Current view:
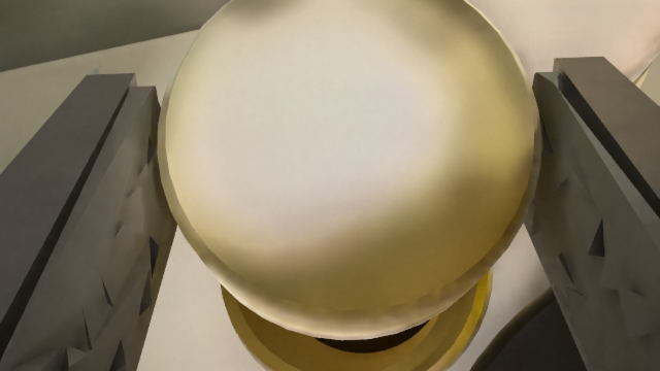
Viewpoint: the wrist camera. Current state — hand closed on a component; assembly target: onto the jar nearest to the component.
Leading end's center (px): (346, 175)
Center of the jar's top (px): (338, 265)
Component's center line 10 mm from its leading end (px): (348, 142)
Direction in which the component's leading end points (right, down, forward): [0.01, 0.27, 0.96]
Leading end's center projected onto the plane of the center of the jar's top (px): (354, 183)
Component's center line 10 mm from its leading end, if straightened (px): (332, 160)
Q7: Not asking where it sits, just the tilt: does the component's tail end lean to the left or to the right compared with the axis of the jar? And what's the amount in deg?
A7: Right, 8 degrees
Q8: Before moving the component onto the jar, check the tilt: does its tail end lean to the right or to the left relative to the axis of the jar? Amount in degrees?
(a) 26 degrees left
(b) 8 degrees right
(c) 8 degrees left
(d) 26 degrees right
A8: b
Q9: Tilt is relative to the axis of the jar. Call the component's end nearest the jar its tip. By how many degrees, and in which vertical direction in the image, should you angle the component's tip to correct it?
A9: 9° up
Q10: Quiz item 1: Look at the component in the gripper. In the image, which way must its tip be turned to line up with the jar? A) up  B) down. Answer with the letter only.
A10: A
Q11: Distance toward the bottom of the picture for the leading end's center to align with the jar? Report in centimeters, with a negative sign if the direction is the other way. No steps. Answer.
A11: 0.87
